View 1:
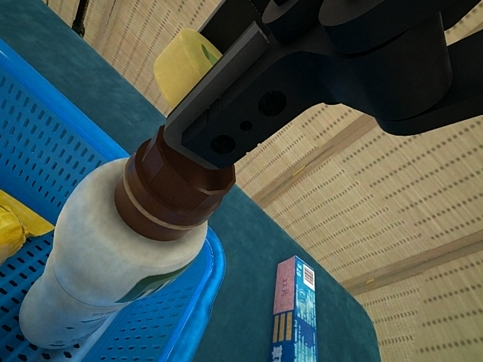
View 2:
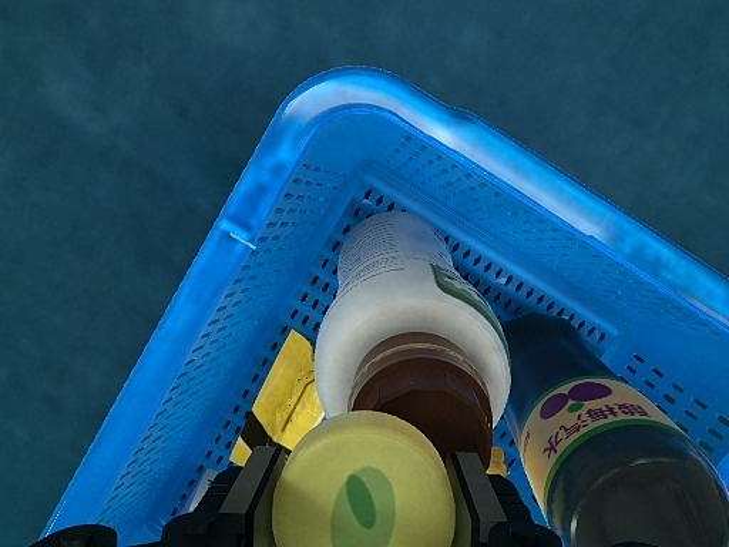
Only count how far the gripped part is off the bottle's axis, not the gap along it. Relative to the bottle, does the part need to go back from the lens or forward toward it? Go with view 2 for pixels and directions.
Forward toward the lens, 5.6 mm.
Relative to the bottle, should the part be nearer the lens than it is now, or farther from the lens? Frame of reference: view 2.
Nearer
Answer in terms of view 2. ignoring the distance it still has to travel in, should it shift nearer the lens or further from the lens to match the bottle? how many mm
nearer the lens, 5.6 mm
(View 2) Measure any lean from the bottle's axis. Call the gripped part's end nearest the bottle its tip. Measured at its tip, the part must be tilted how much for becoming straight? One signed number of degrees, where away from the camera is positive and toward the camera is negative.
-11°
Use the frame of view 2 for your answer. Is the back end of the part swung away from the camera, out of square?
No
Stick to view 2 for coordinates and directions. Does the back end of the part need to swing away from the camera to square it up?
Yes
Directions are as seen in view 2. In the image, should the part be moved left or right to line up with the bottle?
Right
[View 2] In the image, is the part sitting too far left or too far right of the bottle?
Left
